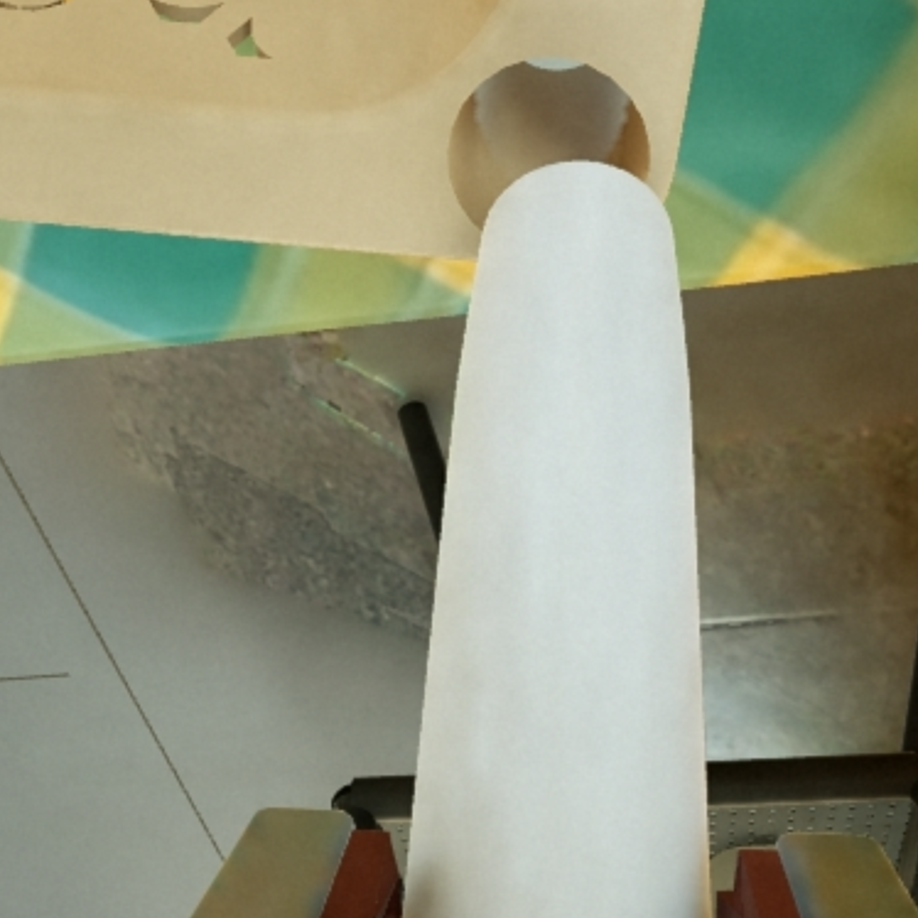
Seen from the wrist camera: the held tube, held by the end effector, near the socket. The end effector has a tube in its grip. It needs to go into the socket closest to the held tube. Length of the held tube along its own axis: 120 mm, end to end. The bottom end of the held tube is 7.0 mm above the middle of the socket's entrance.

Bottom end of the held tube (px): (577, 244)
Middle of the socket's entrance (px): (548, 161)
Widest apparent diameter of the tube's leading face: 193 px
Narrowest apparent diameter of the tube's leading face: 165 px
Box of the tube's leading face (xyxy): [481, 157, 674, 322]
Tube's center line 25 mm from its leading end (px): (569, 476)
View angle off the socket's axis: 27°
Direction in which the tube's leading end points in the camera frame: [0.05, -0.85, 0.52]
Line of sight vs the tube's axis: 37°
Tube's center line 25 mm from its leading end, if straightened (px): (568, 444)
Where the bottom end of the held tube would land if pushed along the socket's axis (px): (579, 199)
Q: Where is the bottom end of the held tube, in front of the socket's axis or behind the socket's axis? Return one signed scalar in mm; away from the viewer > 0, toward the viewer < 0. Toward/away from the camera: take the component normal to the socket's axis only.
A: +3.0
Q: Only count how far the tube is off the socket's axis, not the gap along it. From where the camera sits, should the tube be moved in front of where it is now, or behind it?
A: in front
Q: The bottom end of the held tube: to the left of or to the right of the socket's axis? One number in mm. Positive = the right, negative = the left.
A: +2.7
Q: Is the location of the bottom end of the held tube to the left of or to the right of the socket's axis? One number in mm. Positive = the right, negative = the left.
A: +2.7
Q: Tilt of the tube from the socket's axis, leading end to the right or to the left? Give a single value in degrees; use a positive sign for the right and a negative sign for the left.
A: -1
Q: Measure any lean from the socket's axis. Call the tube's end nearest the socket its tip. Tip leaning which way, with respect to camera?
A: Toward the camera.
